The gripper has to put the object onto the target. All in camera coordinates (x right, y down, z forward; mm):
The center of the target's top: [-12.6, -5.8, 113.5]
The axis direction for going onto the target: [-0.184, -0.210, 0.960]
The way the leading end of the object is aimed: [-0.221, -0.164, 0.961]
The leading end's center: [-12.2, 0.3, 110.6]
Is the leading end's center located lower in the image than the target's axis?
yes

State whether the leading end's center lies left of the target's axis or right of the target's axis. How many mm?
0 mm

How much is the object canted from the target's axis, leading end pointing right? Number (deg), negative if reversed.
-2

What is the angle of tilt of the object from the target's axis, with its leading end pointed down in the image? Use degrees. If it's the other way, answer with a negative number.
3
